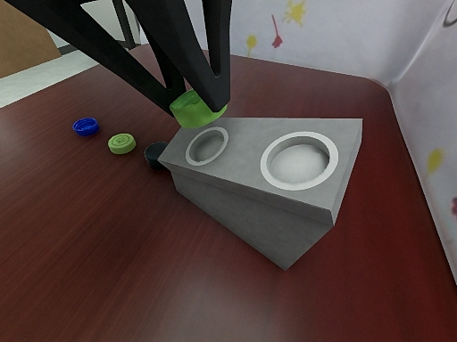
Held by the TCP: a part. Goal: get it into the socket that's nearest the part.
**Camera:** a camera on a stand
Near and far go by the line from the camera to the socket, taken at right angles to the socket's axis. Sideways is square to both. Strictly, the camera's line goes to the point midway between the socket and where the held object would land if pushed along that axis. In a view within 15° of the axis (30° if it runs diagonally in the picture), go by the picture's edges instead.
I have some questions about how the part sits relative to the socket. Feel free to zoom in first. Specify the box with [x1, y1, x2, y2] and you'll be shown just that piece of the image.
[120, 60, 300, 240]
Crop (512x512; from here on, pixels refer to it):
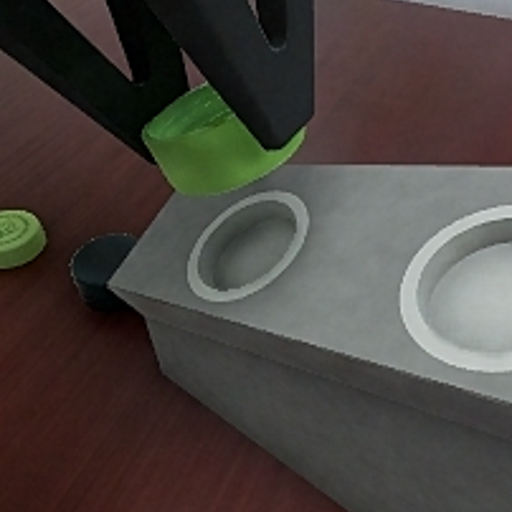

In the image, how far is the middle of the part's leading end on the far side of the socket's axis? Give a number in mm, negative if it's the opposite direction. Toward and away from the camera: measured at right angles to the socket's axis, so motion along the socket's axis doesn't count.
-18.2

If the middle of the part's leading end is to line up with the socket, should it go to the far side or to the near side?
far side

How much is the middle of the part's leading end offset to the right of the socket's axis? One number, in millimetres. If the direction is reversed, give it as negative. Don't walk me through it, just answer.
11.7

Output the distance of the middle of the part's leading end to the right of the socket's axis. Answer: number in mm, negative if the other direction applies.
11.7

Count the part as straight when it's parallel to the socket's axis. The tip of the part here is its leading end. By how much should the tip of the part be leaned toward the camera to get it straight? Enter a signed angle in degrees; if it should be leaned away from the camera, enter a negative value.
-7°

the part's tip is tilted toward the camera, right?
yes

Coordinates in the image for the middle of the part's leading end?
(239, 158)

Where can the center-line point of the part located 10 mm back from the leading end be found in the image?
(217, 113)

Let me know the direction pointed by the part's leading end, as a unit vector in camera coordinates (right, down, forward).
[0.36, 0.70, 0.61]

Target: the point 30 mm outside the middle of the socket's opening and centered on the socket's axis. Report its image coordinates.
(173, 161)

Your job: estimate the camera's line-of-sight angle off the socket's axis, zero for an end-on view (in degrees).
56°

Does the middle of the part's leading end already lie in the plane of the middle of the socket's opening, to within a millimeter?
no

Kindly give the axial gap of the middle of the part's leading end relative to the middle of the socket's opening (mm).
29.5 mm

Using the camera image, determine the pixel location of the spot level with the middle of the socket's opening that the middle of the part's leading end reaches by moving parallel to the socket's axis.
(306, 247)

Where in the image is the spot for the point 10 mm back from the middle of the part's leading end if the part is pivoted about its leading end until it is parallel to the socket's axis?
(211, 120)
